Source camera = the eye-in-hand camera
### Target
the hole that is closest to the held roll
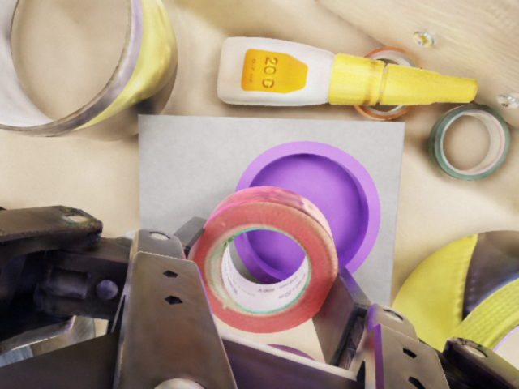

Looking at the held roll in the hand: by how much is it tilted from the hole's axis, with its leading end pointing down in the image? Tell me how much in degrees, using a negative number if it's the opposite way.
-11

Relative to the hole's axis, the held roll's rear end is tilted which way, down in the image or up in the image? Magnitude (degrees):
down, 11°

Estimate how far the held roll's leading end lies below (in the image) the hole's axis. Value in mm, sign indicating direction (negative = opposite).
8.7

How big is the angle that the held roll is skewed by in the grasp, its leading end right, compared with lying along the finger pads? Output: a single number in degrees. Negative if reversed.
0

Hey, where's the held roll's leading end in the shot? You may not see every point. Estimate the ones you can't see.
[266, 249]

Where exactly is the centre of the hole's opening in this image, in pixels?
[303, 220]

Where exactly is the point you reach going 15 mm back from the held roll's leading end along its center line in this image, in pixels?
[263, 269]

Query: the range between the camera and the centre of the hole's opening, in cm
14.9 cm

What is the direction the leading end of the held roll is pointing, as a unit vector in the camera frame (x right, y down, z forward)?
[0.08, -0.32, 0.94]

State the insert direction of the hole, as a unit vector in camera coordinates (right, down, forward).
[0.02, -0.14, 0.99]

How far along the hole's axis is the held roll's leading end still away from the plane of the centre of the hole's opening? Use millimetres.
Hard to tell when looking along the axis: about 0 to 16 mm. A side view would help.

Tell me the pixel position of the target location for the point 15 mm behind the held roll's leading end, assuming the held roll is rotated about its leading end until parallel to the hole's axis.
[266, 262]
